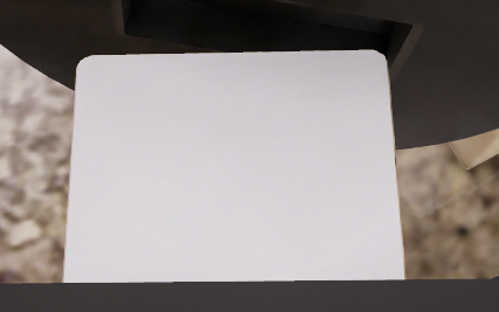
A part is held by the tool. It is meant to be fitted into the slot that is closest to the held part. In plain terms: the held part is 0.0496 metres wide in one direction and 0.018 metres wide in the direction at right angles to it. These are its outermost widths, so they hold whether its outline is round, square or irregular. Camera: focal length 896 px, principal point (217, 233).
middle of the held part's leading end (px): (232, 81)
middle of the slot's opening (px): (259, 30)
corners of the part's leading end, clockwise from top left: (78, 54), (385, 48), (371, 105), (96, 110)
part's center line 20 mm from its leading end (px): (233, 189)
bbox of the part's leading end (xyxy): [78, 48, 385, 110]
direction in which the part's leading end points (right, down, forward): [0.00, -0.93, 0.37]
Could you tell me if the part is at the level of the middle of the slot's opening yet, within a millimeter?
no
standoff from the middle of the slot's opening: 21.5 mm
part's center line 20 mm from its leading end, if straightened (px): (213, 192)
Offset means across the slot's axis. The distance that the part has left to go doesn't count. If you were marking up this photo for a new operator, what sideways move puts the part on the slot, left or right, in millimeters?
Right, 3.4 mm
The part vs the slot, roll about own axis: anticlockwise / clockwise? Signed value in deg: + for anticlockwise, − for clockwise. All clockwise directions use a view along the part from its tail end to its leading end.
5.4
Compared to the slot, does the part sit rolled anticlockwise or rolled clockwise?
anticlockwise
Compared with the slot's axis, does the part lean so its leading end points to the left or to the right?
left
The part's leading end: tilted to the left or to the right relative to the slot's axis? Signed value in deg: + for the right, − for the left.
-9.0
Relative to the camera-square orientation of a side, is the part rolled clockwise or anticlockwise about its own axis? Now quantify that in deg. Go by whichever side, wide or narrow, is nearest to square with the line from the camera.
0.8 degrees anticlockwise
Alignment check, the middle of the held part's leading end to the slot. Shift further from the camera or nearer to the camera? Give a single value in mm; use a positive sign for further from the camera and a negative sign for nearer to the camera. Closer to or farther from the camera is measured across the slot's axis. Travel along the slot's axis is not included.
20.7
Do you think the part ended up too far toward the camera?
Yes
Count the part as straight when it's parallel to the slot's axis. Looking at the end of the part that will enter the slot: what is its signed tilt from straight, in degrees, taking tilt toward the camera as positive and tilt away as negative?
-6.8°
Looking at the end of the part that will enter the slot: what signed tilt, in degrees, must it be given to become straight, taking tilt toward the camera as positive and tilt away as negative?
6.8°
